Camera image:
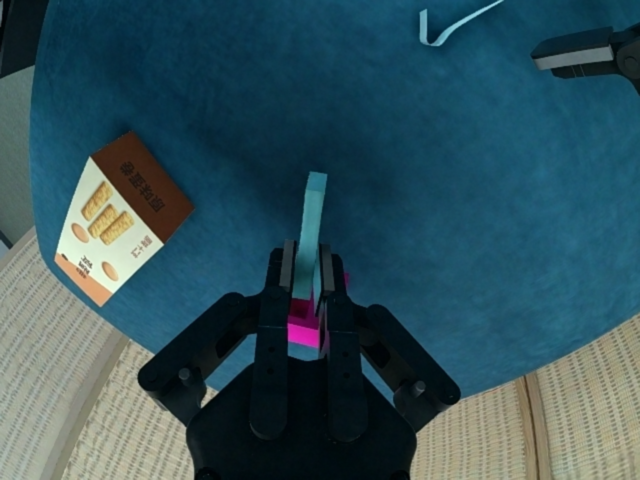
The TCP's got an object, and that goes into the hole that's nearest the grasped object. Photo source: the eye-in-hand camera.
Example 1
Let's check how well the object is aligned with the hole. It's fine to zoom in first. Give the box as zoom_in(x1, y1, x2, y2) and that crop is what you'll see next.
zoom_in(190, 180, 390, 380)
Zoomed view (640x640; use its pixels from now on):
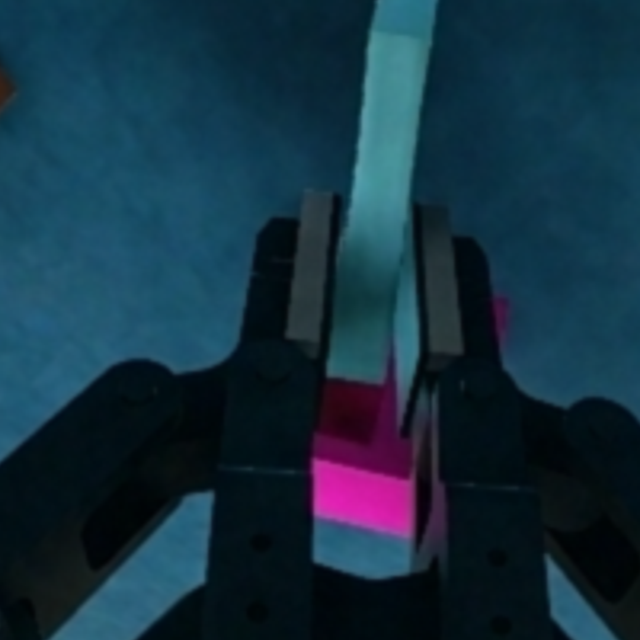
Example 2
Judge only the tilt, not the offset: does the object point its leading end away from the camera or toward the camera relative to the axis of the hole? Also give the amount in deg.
toward, 1 degree
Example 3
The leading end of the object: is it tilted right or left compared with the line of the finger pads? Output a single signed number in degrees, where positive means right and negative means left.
1
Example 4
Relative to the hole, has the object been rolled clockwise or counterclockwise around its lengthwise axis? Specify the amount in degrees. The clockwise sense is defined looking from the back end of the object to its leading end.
counterclockwise, 5 degrees
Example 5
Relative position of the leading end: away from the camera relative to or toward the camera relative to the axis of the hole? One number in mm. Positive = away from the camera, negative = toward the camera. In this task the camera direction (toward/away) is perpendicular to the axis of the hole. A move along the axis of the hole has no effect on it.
-8.8
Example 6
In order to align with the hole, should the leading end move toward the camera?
no
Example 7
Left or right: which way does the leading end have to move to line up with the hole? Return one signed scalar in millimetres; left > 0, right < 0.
-0.3
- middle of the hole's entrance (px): (343, 403)
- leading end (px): (348, 342)
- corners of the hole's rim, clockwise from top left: (317, 363), (387, 379), (370, 446), (296, 428)
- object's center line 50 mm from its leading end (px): (375, 141)
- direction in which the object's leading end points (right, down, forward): [-0.14, 0.76, 0.63]
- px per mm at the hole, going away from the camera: 3.4
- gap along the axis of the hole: 32.4 mm
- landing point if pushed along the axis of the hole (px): (338, 434)
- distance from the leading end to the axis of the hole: 8.8 mm
